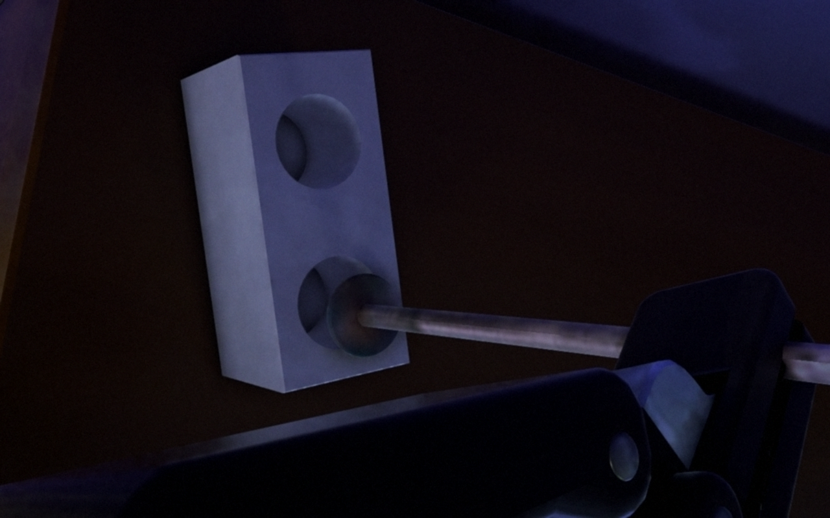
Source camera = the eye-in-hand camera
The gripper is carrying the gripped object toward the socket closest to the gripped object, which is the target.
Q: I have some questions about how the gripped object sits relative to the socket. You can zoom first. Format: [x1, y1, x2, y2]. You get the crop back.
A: [270, 90, 670, 490]
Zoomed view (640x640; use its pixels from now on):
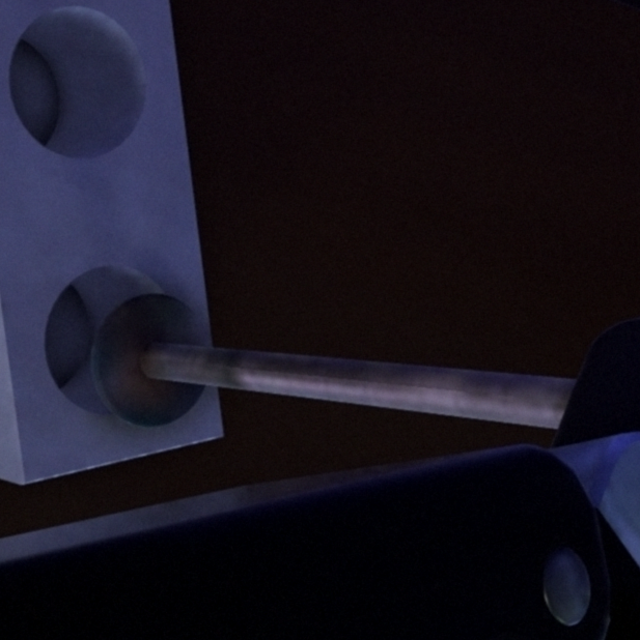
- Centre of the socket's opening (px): (112, 340)
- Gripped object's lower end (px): (148, 359)
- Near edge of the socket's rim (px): (44, 333)
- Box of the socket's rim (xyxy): [44, 265, 178, 415]
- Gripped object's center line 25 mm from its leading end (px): (246, 370)
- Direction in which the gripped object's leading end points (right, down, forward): [-0.55, -0.01, 0.84]
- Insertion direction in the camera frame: [-0.53, -0.01, 0.85]
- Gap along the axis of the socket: 2 mm
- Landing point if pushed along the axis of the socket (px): (143, 359)

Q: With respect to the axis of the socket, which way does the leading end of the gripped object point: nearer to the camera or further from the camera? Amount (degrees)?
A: 1° nearer

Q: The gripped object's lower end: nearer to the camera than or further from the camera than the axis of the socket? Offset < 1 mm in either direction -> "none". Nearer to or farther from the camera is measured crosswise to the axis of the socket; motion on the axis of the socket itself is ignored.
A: Further

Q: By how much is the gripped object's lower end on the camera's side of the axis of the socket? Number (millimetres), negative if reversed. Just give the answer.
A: -5
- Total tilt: 1°
